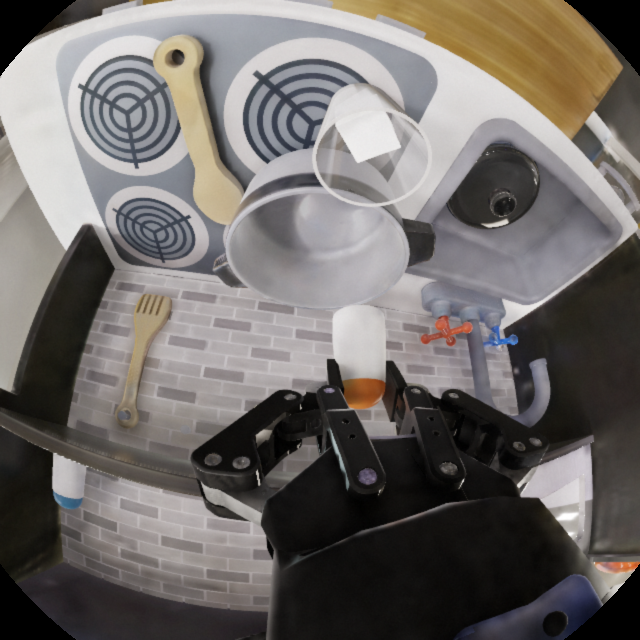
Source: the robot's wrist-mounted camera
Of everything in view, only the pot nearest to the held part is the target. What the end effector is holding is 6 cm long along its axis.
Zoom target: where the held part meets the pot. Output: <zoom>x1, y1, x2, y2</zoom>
<zoom>140, 120, 520, 500</zoom>
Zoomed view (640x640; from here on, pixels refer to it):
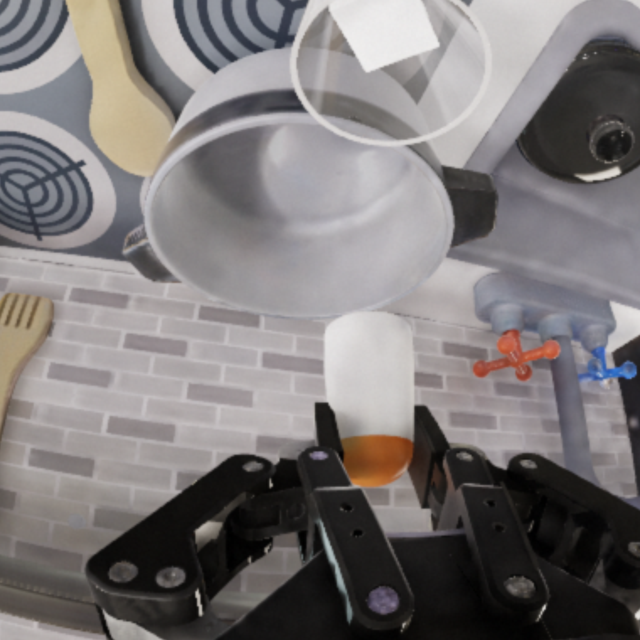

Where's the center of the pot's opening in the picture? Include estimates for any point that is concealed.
[297, 243]

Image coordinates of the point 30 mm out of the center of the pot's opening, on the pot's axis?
[294, 308]

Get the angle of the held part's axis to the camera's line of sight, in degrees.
61

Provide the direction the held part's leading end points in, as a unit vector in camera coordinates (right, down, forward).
[0.03, -0.88, 0.47]

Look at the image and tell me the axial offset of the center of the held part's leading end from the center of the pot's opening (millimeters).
32

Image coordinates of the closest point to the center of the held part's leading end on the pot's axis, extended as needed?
[294, 312]

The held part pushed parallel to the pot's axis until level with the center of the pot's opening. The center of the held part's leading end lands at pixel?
[365, 266]

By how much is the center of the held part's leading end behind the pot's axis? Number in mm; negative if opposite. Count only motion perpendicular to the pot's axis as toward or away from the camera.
15

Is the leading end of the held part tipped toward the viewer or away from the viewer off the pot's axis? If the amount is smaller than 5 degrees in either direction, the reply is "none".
none
